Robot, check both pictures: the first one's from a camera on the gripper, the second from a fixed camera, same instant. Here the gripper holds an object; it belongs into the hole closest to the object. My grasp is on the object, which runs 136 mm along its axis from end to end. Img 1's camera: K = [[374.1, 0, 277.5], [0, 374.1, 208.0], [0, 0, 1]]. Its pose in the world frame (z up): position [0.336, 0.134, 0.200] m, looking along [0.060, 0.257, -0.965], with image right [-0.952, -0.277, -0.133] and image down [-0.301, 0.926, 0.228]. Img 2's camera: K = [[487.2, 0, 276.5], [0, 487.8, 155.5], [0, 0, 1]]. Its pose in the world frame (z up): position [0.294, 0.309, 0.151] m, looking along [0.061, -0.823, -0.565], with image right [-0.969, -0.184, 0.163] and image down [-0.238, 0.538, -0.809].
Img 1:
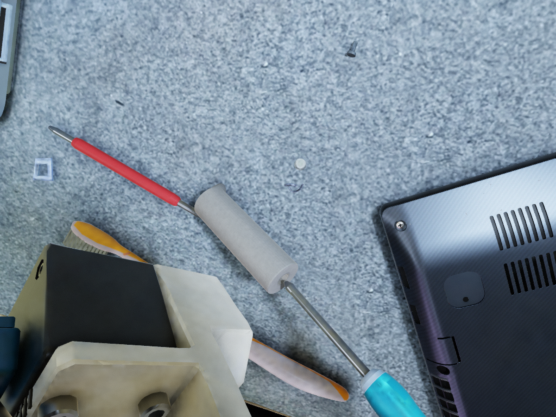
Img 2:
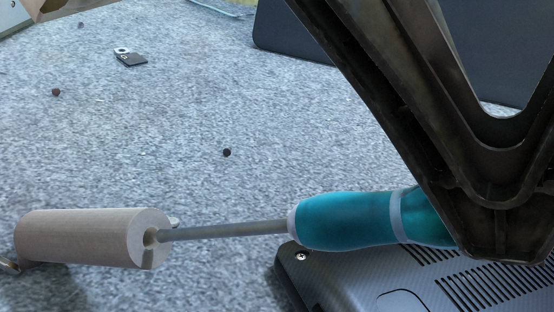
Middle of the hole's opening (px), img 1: (283, 279)
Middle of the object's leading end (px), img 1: (285, 282)
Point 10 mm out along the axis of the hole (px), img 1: (298, 294)
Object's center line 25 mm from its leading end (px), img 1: (322, 322)
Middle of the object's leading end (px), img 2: (155, 236)
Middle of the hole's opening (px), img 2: (151, 238)
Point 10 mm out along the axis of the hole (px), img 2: (174, 239)
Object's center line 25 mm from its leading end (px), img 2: (216, 230)
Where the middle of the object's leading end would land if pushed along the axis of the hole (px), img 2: (150, 236)
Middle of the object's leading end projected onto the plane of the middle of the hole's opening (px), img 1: (282, 279)
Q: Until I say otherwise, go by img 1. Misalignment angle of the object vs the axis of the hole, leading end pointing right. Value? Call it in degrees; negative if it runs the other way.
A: 1.2
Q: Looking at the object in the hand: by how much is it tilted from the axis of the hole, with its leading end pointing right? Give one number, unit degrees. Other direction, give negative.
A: 1.2
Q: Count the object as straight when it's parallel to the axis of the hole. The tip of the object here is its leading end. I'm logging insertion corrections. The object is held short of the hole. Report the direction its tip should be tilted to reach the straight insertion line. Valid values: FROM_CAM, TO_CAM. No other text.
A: TO_CAM
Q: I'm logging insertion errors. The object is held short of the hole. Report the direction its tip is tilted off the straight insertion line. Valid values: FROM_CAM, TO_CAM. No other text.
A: FROM_CAM
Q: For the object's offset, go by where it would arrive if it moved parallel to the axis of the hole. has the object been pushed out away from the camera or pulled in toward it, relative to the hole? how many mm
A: pulled in toward the camera, 0.6 mm
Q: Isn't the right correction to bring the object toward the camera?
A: No
